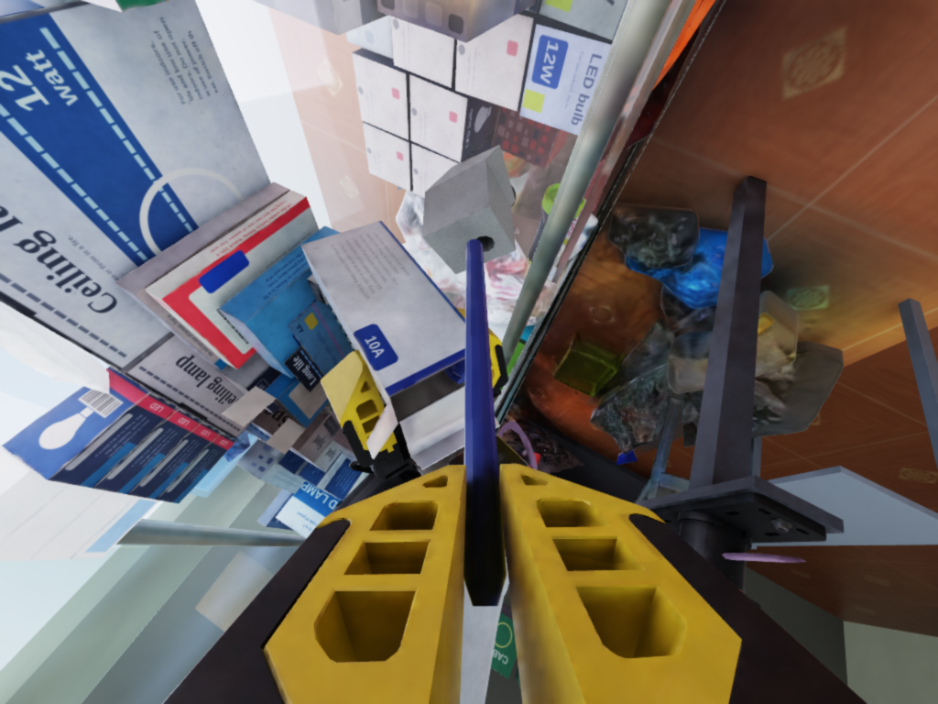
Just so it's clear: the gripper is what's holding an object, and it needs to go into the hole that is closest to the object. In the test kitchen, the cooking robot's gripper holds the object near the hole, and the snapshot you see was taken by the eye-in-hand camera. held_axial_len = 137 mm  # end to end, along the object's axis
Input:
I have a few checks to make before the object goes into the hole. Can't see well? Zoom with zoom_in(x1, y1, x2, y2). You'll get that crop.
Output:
zoom_in(380, 180, 510, 310)
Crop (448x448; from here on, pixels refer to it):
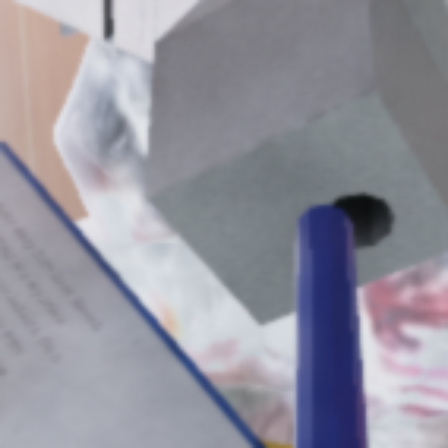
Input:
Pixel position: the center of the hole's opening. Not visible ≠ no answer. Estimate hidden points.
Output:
(357, 222)
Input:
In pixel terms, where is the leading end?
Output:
(324, 228)
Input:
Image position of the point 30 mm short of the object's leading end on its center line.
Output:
(329, 378)
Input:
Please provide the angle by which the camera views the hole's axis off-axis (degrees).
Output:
44 deg
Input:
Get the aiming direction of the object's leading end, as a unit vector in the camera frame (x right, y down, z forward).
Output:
[-0.01, -0.80, 0.60]
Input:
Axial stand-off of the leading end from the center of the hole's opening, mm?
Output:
11.4 mm
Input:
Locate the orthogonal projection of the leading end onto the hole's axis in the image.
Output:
(360, 279)
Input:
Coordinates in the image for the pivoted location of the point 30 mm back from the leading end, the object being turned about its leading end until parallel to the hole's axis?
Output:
(330, 403)
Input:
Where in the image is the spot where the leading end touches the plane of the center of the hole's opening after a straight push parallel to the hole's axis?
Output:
(322, 169)
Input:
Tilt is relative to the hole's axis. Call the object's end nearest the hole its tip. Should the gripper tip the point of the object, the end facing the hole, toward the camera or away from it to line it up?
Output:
Toward the camera
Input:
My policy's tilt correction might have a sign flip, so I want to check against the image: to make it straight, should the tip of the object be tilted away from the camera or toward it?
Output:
The tip should be tilted toward the camera.
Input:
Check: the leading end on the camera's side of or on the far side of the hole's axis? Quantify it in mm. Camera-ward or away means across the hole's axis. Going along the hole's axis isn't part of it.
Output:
camera's side, 10.4 mm
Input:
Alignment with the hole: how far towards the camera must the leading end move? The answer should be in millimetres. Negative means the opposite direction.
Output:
-10.4
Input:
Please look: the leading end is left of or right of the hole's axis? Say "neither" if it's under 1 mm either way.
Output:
left
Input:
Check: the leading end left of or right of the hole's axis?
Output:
left
